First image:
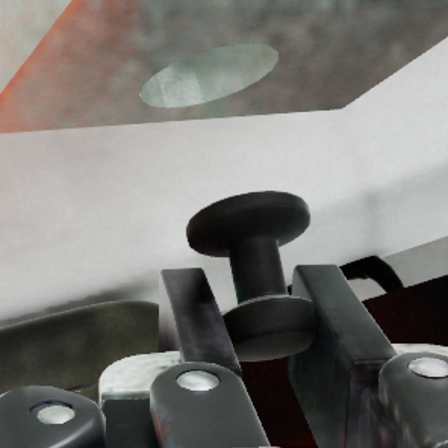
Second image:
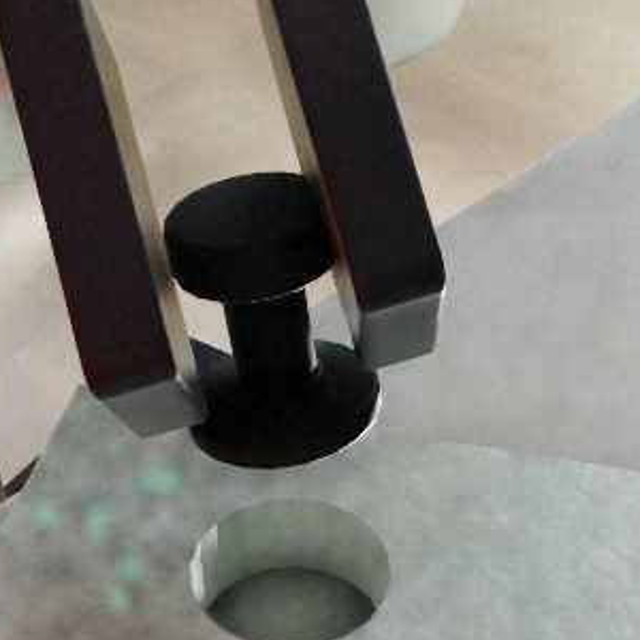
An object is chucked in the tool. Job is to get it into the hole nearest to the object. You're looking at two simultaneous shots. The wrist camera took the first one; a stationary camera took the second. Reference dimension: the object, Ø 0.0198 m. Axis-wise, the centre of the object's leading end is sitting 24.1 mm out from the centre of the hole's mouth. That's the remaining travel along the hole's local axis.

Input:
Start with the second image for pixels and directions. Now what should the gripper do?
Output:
Swing the object's back end 7.8° right and 8.2° toward the camera, pivoting on its leading end. Then guide it straight in.
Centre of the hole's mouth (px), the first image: (209,77)
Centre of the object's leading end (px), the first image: (246,216)
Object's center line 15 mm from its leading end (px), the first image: (263,303)
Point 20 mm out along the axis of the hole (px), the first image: (241,191)
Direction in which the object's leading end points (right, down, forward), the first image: [-0.13, -0.92, 0.36]
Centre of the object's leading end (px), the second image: (284,415)
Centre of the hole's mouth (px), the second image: (290,569)
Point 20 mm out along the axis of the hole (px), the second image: (288,442)
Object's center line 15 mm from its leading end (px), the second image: (260,279)
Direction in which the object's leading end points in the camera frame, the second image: [0.15, 0.71, 0.69]
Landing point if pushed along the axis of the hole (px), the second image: (287,572)
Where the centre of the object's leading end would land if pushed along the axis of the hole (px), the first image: (206,78)

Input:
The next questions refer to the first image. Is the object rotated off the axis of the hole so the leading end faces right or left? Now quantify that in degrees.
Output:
Right, 4.1°

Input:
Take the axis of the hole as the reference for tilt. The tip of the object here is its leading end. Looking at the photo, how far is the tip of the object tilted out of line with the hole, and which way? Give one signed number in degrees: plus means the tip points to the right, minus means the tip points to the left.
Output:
4.1°
